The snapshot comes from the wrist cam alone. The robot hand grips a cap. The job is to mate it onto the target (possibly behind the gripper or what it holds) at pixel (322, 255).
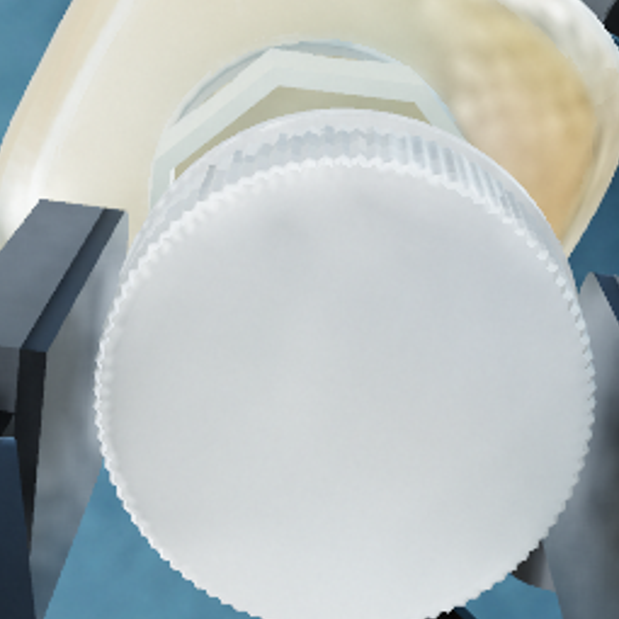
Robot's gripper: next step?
Swing the cap's rear end 3° to the right, pivoting on its leading end. Shift the cap 1.6 mm to the left and 5.8 mm toward the top of the picture. Then guide it straight on.
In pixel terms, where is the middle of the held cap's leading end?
x=343, y=340
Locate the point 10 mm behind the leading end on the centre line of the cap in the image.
x=342, y=376
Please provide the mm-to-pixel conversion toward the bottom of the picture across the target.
12.0
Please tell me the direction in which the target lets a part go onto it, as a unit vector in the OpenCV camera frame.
[0.01, -0.30, 0.95]
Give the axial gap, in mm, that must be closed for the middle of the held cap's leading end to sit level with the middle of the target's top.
Hard to tell when looking along the axis: roughly 1 to 16 mm. A look from the side would help.
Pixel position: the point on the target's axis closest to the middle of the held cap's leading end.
x=324, y=269
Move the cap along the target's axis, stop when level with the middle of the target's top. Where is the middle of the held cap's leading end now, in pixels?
x=340, y=324
